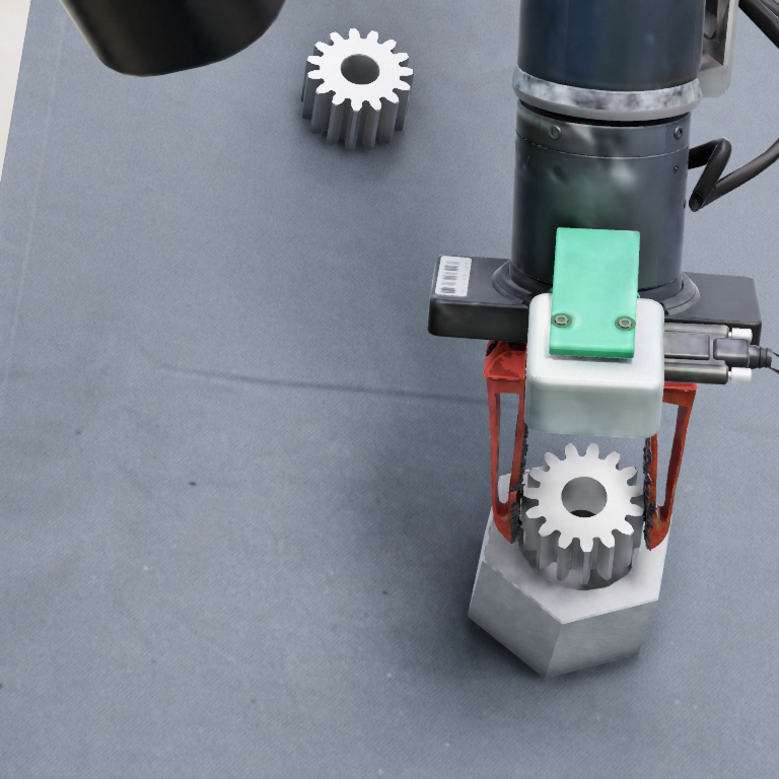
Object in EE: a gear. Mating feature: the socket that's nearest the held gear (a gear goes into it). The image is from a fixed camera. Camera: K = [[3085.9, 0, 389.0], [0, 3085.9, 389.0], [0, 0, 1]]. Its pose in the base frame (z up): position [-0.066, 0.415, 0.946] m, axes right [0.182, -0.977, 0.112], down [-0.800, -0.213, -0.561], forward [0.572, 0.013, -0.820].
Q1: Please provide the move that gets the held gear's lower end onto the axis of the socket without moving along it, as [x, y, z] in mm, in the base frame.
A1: [-0.5, 0.3, 0.0]
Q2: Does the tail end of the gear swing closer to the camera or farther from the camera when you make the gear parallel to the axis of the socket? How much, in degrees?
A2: farther, 7°
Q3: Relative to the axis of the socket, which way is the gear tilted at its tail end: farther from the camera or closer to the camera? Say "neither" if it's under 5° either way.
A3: closer
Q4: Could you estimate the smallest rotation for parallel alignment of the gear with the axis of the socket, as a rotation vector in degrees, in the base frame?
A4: [6, 7, 0]
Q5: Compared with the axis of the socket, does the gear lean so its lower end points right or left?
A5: right
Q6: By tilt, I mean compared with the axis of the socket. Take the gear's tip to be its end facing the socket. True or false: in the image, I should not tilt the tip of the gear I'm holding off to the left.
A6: False
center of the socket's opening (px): (578, 536)
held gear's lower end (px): (581, 529)
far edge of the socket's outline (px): (593, 487)
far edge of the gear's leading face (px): (596, 477)
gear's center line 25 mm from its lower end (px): (584, 497)
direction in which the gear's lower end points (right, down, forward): [0.02, 0.48, 0.88]
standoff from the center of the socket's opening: 4 mm
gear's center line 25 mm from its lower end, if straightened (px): (593, 491)
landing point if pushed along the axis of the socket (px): (579, 535)
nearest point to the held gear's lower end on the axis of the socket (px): (580, 530)
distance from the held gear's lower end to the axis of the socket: 1 mm
